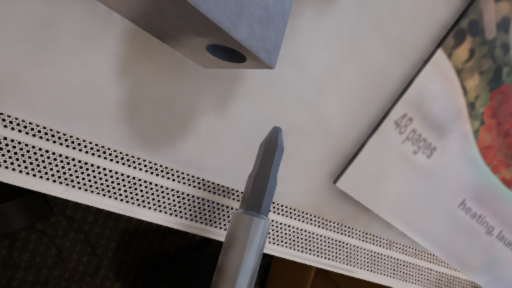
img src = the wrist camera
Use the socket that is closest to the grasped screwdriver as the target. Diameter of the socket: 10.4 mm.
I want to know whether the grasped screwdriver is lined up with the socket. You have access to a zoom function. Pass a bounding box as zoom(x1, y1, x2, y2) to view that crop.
zoom(160, 10, 430, 280)
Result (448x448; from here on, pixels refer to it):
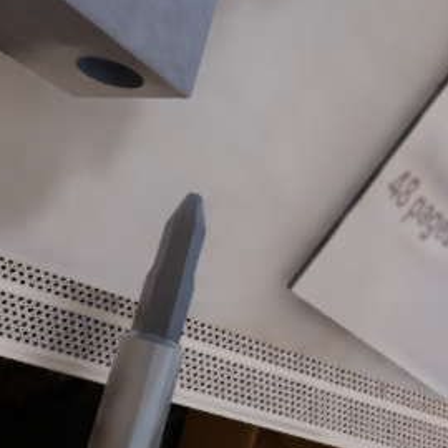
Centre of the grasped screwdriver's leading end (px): (195, 194)
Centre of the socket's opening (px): (109, 73)
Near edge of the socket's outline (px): (109, 60)
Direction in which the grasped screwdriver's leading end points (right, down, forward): [0.28, -0.93, 0.23]
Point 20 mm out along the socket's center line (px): (71, 203)
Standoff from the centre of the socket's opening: 14.2 mm
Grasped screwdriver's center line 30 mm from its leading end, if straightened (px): (138, 405)
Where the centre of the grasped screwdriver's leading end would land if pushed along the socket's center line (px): (220, 101)

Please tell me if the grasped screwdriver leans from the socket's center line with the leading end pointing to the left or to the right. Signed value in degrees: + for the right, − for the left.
1

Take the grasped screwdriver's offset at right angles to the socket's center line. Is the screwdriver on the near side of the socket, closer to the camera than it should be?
Yes

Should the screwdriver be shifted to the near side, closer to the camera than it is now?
No

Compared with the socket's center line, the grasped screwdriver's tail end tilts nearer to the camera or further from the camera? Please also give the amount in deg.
Nearer, 5°

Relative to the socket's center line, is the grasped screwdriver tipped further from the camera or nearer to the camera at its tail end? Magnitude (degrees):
Nearer, 5°
